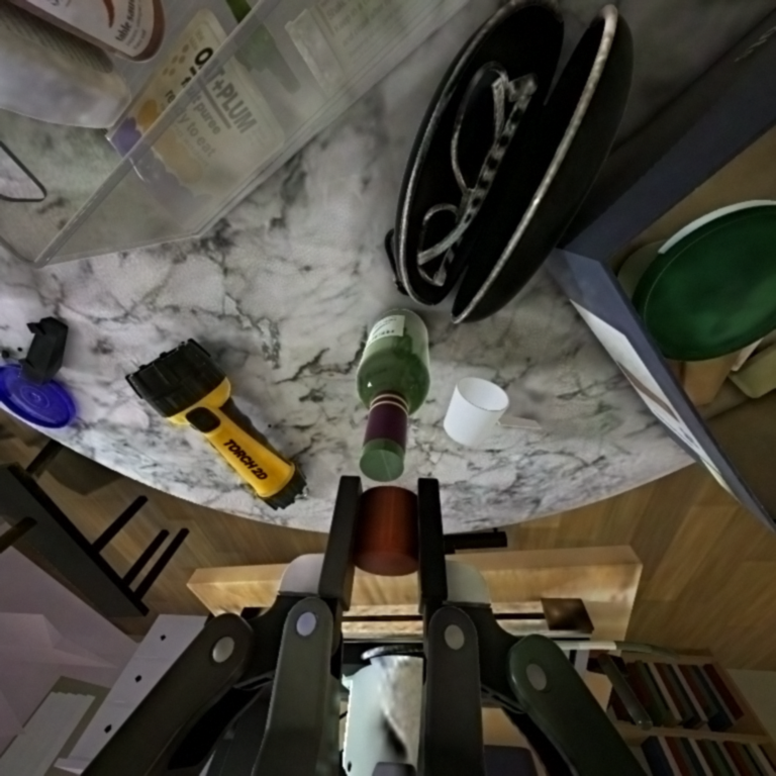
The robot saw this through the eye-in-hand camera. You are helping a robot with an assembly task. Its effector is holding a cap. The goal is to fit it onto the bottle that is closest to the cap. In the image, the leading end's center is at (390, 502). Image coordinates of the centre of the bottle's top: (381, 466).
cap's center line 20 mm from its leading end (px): (386, 558)
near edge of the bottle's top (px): (383, 449)
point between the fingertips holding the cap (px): (390, 490)
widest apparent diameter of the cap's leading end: 62 px
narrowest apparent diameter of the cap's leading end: 32 px
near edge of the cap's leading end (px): (392, 485)
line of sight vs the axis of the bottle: 46 degrees
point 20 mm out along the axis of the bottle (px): (376, 503)
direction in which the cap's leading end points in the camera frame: [0.06, -0.64, 0.76]
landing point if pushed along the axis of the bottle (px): (393, 459)
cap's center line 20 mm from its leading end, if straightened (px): (385, 553)
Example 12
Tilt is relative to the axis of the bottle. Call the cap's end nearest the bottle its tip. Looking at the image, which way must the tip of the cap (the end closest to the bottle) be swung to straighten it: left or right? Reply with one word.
right
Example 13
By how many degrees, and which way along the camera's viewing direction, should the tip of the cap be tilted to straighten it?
9° away from the camera
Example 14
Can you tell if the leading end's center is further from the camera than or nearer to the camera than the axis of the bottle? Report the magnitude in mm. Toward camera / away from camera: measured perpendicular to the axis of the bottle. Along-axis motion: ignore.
nearer, 5 mm
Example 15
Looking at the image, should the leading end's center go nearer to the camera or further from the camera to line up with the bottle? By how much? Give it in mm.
further, 5 mm
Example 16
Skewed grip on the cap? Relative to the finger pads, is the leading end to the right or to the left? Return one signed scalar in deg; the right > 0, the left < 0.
0
